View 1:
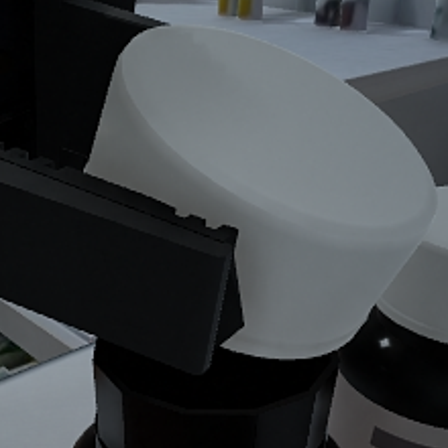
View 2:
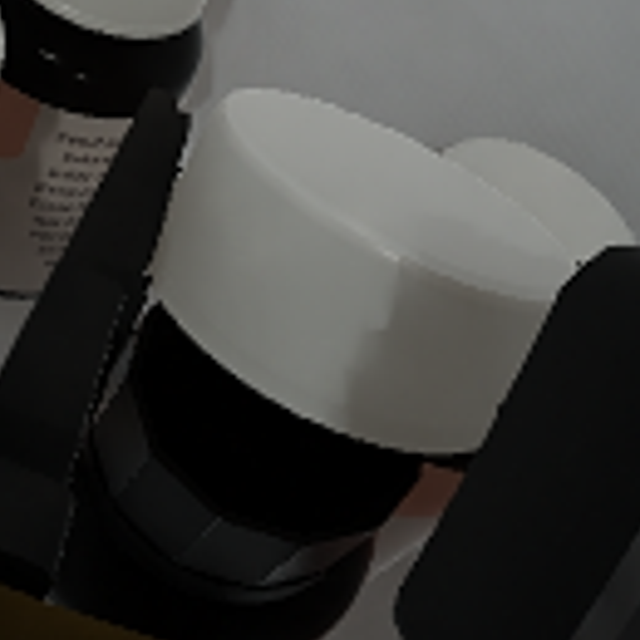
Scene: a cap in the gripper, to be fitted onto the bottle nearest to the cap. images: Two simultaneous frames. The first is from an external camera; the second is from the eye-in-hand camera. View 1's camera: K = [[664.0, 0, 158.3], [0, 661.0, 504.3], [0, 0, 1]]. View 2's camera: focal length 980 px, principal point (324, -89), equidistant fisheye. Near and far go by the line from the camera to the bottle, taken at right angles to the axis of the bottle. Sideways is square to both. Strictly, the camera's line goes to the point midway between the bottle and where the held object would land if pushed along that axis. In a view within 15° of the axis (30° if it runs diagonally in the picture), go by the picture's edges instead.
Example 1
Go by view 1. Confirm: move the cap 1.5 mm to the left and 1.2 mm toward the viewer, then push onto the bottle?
Not yet. Tilt the cap's top 20.4° to the left and 11.5° away from the viewer, pivoting on its lower end. Then make that move, and guide it straight on.
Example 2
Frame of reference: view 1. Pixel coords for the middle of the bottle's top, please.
(213, 344)
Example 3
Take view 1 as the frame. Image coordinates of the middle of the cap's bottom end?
(229, 242)
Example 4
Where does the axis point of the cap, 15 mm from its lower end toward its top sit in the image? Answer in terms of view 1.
(274, 151)
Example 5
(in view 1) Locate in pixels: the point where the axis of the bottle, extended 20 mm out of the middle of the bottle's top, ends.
(220, 225)
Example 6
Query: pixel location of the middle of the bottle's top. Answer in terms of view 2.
(284, 399)
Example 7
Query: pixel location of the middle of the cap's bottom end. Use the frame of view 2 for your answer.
(330, 321)
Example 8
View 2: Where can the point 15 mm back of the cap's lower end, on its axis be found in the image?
(391, 216)
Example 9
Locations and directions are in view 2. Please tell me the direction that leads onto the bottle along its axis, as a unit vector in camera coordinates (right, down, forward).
[-0.44, 0.79, 0.43]
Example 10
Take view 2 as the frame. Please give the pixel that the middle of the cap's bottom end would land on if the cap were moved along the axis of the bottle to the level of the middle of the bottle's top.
(272, 390)
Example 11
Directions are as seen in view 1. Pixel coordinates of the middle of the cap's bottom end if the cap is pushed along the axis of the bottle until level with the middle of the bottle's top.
(222, 340)
